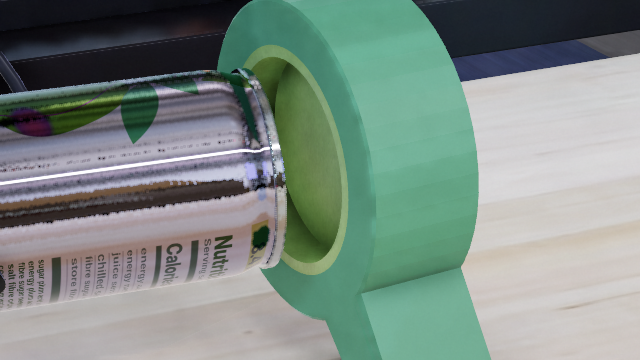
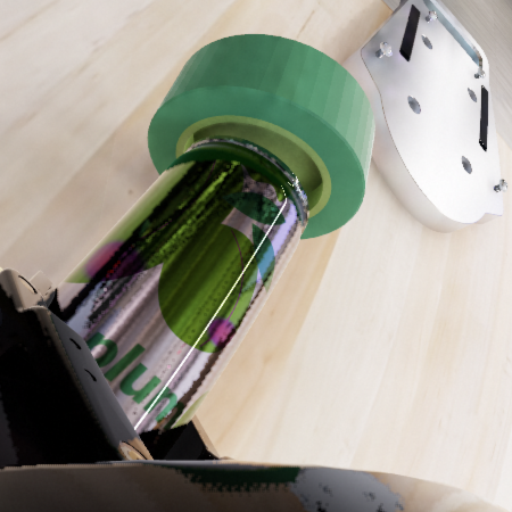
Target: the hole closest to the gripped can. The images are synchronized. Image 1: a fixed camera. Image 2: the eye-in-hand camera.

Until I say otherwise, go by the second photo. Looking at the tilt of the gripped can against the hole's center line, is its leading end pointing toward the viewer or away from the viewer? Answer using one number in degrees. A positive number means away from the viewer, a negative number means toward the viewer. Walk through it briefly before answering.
If it were straight, the gripped can would be seen about 55° from end-on
It's seen about 51° from end-on
Its rear end leans 55 - 51 = 4° toward the viewer, so its leading end points away from the viewer
Answer: 4
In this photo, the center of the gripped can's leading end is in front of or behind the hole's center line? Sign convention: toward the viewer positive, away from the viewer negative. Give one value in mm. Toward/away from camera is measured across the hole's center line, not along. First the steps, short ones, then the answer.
The second photo: leading end at (243, 193), hole at (251, 175)
The first photo: leading end at (258, 167), hole at (288, 160)
Let g be the gap along the axis, d the offset away from the second photo's camera, and s the offset to the right in the second photo
s ≈ -0.4 mm
In the second photo it looks 7.0 mm out along the axis: 0.8 g + 0.6 d = 7.0
In the first photo it looks 0.1 mm across the axis (down is positive): 1.0 d - 0.04 s = 0.1
Solving: g = 8.7 mm, d = 0.1 mm
Answer: -0.1
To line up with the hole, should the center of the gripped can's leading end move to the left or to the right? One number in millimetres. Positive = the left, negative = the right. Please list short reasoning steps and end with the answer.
Leading end at (243, 193), hole at (251, 175)
Gap along the axis ≈ 8.7 mm
Pushed straight in, it lands at (250, 175)
Its miss has a component of 1.1 px to the left
Scale that way ≈ 2.68 px/mm
Offset = 1.1 / 2.68 = 0.4 mm
Answer: -0.4
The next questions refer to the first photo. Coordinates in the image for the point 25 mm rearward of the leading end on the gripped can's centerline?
(163, 180)
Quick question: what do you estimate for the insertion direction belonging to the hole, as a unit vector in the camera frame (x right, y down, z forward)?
[0.87, -0.20, 0.46]
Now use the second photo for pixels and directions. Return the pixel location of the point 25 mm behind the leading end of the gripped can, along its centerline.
(209, 240)
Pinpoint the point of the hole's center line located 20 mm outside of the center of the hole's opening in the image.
(234, 218)
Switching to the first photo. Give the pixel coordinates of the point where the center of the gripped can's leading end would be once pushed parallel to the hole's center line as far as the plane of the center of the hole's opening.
(287, 161)
